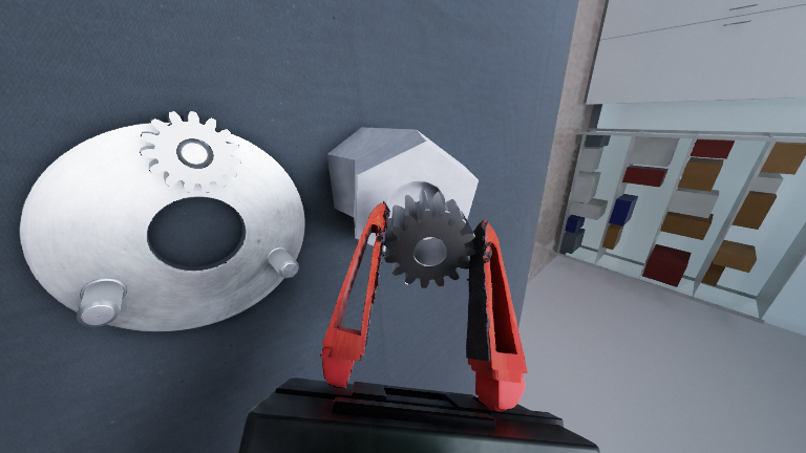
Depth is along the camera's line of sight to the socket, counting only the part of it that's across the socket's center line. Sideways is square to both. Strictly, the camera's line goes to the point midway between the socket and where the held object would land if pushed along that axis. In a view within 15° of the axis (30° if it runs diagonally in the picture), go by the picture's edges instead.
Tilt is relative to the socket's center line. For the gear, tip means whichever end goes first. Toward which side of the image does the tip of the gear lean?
Right
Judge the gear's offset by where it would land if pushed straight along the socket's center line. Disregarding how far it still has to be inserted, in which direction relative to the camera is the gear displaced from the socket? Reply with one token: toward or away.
toward
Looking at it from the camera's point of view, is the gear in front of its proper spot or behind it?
front
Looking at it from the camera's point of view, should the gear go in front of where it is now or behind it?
behind
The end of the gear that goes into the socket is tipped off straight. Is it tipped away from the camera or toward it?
away
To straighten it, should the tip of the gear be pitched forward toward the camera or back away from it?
The tip should be pitched forward toward the camera.
